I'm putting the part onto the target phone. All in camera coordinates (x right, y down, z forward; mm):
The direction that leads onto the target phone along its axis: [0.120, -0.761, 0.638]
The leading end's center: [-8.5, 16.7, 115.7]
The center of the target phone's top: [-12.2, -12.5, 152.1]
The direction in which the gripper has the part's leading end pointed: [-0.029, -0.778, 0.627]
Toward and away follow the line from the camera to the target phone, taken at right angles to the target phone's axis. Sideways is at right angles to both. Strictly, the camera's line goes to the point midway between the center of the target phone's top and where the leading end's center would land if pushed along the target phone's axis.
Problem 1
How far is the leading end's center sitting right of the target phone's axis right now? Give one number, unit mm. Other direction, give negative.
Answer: +7.2
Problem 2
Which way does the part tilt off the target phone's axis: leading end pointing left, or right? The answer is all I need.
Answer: Left
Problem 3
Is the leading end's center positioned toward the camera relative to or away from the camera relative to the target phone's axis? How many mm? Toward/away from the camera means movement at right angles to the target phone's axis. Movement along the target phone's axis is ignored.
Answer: Toward, 10.8 mm
